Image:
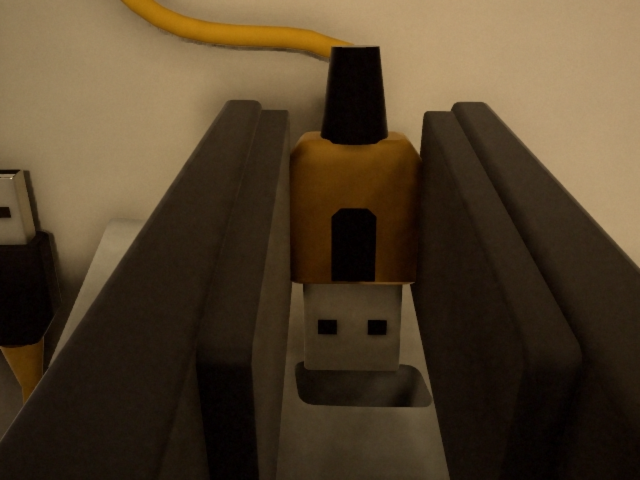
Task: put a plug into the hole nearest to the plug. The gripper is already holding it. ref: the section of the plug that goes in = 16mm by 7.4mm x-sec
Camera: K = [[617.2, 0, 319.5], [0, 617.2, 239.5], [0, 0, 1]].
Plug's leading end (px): (351, 361)
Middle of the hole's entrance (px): (362, 383)
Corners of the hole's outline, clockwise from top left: (292, 360), (417, 364), (436, 408), (299, 405)
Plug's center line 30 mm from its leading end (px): (354, 129)
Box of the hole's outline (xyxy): [292, 360, 436, 408]
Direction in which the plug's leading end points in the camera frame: [0.01, 0.94, 0.34]
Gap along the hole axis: 3 mm
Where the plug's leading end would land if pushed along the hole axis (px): (347, 379)
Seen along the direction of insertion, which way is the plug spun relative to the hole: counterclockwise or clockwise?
It's spun clockwise.
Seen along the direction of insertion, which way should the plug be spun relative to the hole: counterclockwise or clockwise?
It should be spun counterclockwise.
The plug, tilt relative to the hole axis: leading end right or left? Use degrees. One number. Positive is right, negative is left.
9
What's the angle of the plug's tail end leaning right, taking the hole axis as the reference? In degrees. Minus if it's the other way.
-9
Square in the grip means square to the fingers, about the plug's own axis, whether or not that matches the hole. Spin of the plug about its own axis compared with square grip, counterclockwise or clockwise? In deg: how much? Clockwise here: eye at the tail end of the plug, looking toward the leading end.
Clockwise, 1°
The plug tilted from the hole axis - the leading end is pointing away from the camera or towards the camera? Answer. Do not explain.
Towards
